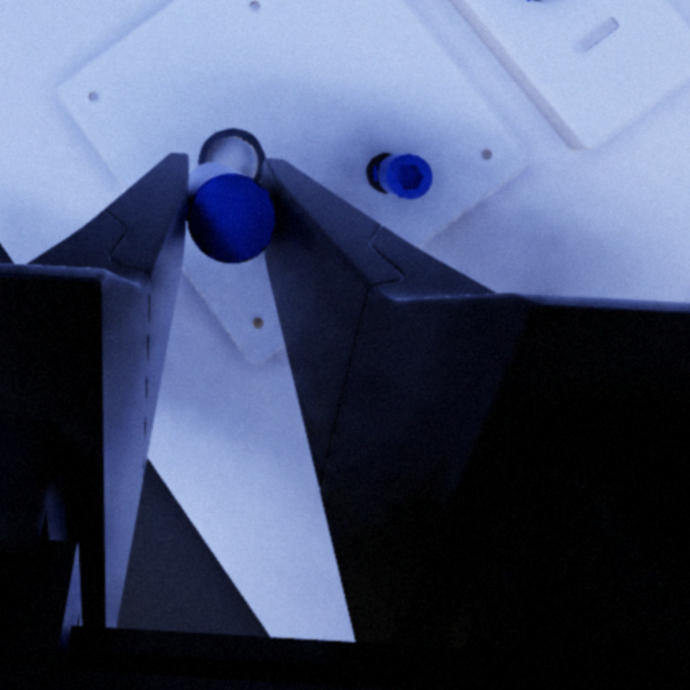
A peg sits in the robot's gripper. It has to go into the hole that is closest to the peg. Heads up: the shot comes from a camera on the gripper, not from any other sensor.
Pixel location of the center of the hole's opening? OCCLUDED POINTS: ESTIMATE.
(231, 162)
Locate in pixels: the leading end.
(212, 191)
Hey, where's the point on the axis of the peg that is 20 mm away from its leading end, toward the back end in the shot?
(218, 199)
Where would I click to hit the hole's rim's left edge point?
(205, 162)
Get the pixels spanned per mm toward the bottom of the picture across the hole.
3.1
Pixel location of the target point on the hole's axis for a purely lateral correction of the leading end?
(236, 165)
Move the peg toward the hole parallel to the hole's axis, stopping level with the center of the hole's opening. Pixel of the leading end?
(211, 185)
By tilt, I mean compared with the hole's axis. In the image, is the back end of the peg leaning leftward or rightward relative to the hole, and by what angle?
Rightward, 3°
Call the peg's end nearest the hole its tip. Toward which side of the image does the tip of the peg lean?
Left
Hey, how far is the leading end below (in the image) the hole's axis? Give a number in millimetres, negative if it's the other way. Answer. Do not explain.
7
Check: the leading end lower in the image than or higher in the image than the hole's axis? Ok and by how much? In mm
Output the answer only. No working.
7 mm lower
